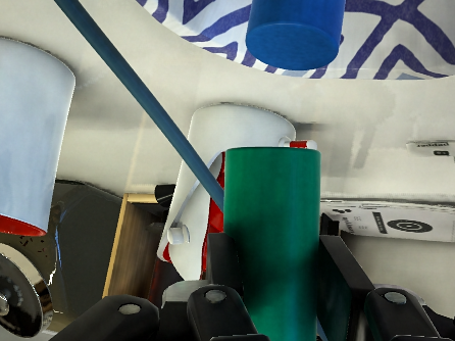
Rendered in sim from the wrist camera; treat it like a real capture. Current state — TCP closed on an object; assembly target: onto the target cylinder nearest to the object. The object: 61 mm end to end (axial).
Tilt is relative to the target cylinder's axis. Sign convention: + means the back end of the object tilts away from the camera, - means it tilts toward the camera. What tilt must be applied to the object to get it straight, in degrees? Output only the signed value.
-14
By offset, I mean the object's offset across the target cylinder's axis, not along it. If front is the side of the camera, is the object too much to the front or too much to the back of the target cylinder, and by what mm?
Too much to the front, 2 mm.
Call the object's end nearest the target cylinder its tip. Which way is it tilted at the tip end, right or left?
left
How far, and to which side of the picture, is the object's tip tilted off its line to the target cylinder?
8° to the left
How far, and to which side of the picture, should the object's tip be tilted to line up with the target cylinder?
8° to the right
